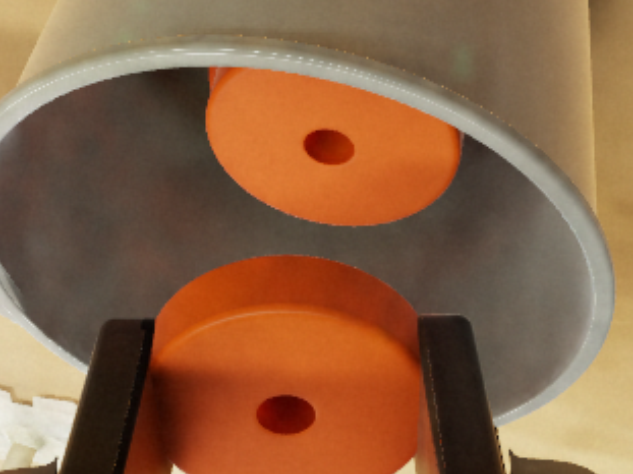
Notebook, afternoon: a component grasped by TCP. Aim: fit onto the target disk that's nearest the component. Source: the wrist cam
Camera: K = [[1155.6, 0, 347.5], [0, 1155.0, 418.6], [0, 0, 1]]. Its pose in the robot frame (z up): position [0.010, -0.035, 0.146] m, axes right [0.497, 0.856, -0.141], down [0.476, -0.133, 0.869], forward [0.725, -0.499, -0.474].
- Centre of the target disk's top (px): [331, 147]
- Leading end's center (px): [290, 360]
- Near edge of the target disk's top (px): [350, 51]
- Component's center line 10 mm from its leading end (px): [288, 417]
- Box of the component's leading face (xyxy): [147, 251, 430, 450]
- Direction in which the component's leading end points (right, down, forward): [-0.02, -0.75, 0.66]
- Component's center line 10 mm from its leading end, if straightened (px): [277, 426]
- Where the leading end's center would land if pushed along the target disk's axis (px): [329, 158]
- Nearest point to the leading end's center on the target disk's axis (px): [292, 350]
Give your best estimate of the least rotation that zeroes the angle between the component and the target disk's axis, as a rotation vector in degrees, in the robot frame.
[14, 7, 0]
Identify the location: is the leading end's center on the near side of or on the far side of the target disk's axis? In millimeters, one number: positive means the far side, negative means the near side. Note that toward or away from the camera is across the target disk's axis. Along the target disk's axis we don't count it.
2.5
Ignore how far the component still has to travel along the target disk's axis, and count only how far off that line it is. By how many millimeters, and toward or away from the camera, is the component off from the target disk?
2.5 mm away from the camera.
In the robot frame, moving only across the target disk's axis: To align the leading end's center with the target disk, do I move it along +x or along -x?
-x
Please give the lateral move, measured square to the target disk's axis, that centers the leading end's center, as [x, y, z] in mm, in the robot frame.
[-2.0, 1.6, 0.0]
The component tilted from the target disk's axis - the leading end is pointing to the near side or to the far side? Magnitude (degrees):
Far side, 14°
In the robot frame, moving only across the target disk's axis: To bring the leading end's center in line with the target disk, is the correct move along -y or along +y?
+y
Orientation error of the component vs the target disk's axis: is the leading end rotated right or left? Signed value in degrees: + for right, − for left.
-7
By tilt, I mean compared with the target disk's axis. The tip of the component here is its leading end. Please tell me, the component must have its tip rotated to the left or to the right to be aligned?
To the right.
